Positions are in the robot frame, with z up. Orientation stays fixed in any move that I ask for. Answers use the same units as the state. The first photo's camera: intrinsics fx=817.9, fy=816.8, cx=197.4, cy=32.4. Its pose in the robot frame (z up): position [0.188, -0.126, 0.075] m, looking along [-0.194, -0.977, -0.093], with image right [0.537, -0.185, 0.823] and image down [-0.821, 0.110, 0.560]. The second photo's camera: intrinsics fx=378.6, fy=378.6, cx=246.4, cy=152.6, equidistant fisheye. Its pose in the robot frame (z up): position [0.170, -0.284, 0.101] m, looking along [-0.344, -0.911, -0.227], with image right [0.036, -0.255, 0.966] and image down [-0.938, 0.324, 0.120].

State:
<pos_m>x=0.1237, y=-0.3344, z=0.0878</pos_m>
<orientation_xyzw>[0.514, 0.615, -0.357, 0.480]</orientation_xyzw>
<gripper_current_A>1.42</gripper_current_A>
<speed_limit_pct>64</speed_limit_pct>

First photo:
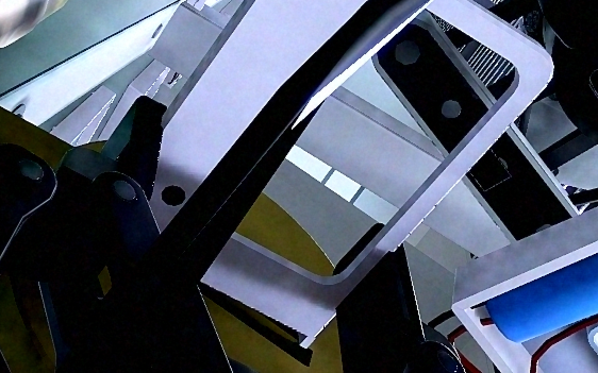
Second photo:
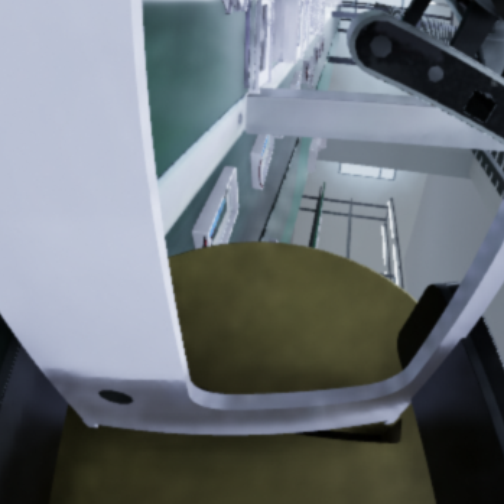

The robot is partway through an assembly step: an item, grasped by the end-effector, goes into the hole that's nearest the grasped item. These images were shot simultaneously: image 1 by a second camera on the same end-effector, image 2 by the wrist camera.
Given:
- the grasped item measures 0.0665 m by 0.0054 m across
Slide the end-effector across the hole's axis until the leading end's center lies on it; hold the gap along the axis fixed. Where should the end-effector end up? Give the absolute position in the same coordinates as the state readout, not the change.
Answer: x=0.1250, y=-0.3390, z=0.0888
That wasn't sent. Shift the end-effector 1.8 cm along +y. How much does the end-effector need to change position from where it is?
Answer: x=0.0000, y=0.0180, z=0.0000
